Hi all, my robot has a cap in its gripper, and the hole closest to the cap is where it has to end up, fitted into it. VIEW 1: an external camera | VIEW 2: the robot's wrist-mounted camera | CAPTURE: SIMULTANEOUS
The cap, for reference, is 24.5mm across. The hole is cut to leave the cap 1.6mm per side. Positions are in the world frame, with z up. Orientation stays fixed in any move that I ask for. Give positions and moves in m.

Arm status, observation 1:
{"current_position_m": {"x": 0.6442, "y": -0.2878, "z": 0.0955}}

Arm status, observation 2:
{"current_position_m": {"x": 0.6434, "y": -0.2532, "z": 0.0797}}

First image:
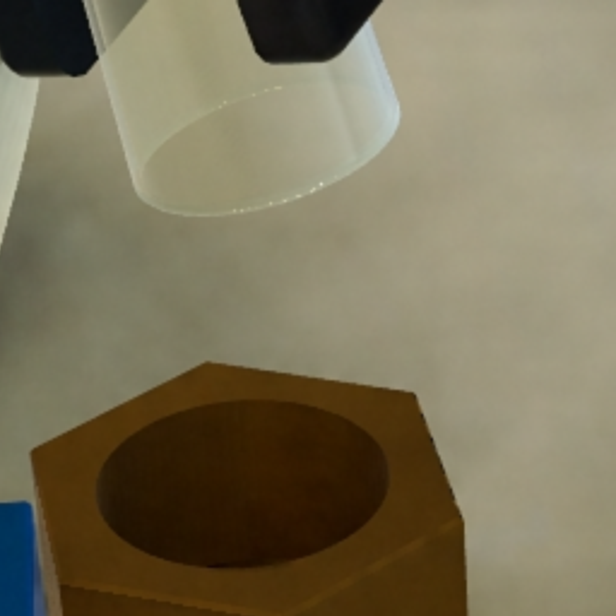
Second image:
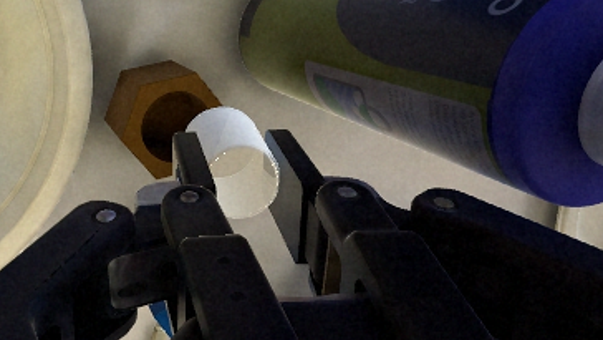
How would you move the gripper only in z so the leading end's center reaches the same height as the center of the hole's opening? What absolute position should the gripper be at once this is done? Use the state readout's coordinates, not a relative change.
{"x": 0.6434, "y": -0.2532, "z": 0.0451}
